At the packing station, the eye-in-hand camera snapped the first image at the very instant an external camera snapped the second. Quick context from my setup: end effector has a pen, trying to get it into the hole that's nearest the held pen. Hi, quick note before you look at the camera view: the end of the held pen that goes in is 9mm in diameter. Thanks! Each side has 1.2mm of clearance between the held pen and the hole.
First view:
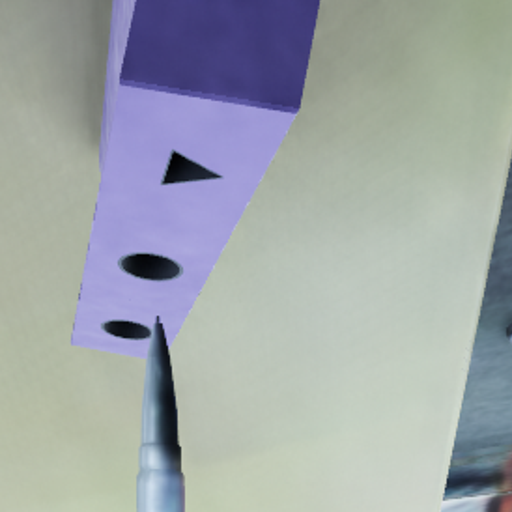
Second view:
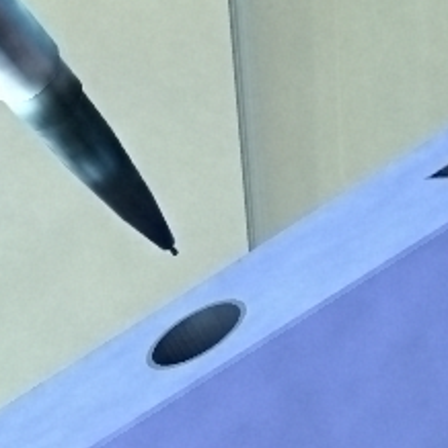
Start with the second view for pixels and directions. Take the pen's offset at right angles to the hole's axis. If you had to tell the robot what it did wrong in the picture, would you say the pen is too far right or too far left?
I'd say it's too far right.
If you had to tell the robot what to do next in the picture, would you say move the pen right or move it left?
I'd say move it left.
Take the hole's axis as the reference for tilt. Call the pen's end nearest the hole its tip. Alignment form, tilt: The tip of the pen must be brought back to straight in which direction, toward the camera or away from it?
The tip must be brought back 13° toward the camera.
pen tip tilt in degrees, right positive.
6
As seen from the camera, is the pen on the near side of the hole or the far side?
near
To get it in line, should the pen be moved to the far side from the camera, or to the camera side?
To the far side from the camera, 3 mm.
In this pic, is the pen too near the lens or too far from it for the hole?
Too near
